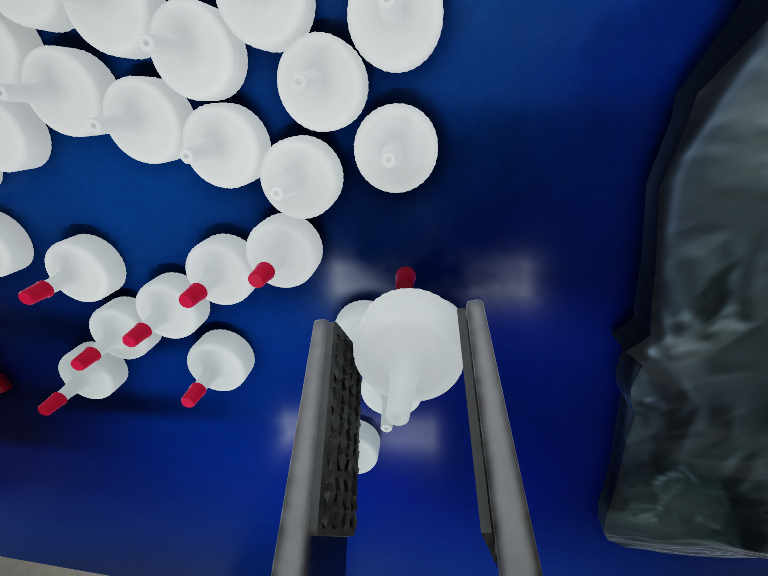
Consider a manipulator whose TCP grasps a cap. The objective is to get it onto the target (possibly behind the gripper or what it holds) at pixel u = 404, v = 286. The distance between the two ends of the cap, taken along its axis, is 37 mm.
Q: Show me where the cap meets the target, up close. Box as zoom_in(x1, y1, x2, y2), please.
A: zoom_in(310, 240, 480, 410)
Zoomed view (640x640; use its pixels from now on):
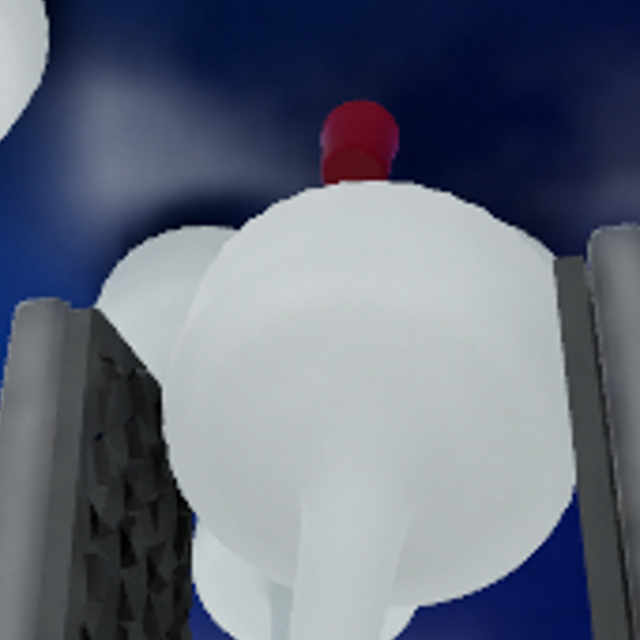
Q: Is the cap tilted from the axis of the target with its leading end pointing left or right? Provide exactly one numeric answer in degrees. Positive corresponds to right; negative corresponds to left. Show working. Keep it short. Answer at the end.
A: Leading end at (381, 356)
30 mm back along its center line: (341, 591)
If it were straight, that would be at (358, 601)
The difference has a component of 17.8 px left
At about 15.1 px/mm, that's 17.8 / 15.1 = 1.2 mm
Its tail end leans asin(1.2 / 30) = 2° that way, so its leading end points right
Answer: +2
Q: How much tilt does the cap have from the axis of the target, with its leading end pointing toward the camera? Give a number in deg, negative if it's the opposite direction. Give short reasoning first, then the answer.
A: Leading end at (381, 356)
30 mm back along its center line: (341, 591)
If it were straight, that would be at (358, 601)
The difference has a component of 6.5 px toward the camera
At about 11.6 px/mm, that's 6.5 / 11.6 = 0.6 mm
Its tail end leans asin(0.6 / 30) = 1° that way, so its leading end points away from the camera
Answer: -1
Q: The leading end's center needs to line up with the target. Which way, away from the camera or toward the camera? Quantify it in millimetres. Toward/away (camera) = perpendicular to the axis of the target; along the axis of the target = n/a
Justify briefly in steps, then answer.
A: Leading end at (381, 356), target at (354, 176)
Gap along the axis ≈ 26.1 mm
Pushed straight on, it lands at (394, 215)
Its miss has a component of 33.5 px away from the camera
Scale that way ≈ 8.9 px/mm
Offset = 33.5 / 8.9 = 3.8 mm
Answer: toward, 3.8 mm
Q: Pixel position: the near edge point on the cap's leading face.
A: (405, 180)
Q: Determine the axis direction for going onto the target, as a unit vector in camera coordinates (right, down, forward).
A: [0.11, -0.44, 0.89]
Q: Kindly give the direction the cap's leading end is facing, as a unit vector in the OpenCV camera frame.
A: [0.15, -0.41, 0.90]
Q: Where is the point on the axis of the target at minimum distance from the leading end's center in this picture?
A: (332, 311)
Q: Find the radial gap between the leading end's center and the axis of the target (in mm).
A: 5.9 mm
